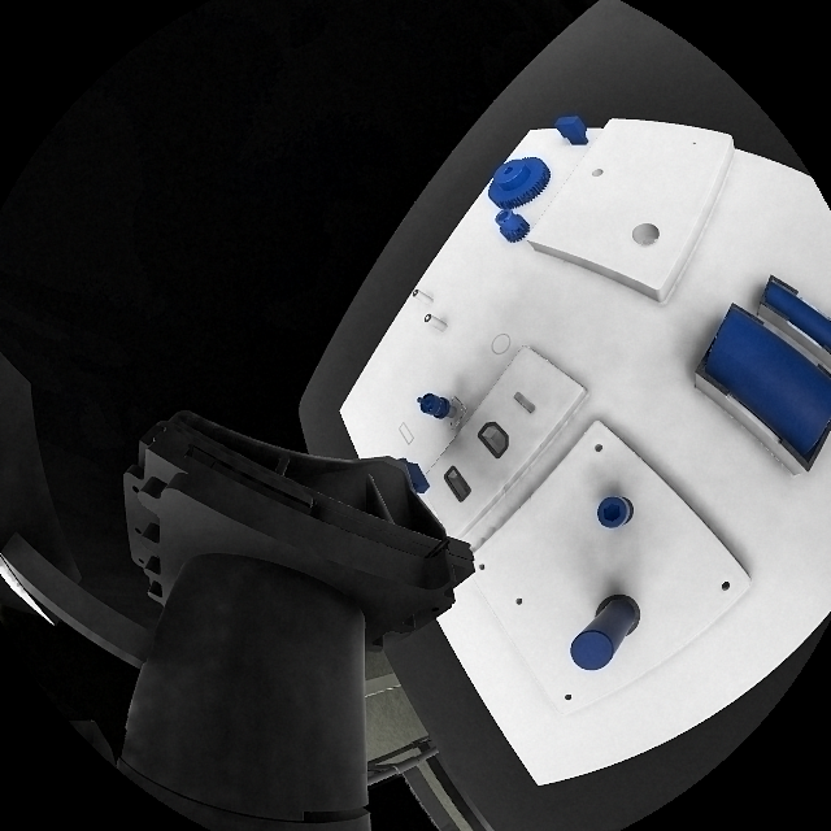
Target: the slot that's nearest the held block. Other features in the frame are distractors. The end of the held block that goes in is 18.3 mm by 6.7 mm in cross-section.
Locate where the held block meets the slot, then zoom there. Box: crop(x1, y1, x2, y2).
crop(390, 430, 520, 560)
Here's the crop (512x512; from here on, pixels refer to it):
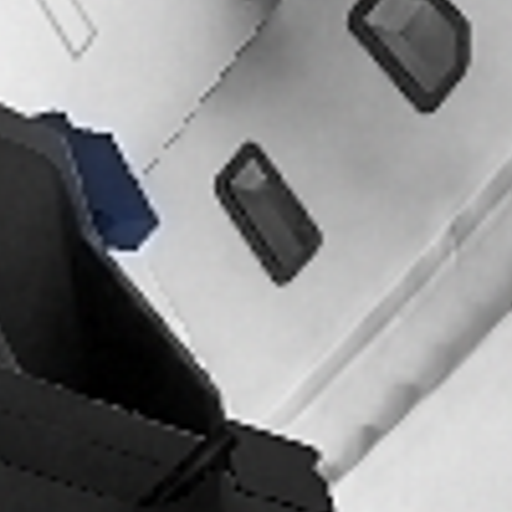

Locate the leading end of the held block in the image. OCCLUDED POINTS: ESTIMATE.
(122, 191)

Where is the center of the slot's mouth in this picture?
(265, 211)

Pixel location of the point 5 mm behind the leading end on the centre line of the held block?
(97, 188)

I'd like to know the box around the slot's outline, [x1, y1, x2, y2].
[222, 152, 310, 273]

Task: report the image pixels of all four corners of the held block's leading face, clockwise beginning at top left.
(110, 133), (160, 223), (134, 252), (86, 162)

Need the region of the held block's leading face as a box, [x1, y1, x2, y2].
[86, 133, 160, 252]

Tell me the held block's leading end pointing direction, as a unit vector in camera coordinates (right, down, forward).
[0.73, 0.23, 0.64]

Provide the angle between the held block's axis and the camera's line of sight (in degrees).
47°

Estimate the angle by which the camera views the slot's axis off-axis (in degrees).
41°

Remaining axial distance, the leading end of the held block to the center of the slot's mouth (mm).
21.9 mm

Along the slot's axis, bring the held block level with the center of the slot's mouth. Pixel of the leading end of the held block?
(220, 206)

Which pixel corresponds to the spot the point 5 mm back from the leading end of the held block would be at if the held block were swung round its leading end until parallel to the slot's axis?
(97, 187)

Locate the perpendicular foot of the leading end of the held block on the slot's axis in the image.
(168, 197)

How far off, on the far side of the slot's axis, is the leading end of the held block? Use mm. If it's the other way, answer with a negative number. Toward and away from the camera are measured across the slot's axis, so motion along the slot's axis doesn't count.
9.8

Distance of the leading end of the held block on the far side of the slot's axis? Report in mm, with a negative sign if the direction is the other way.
9.8
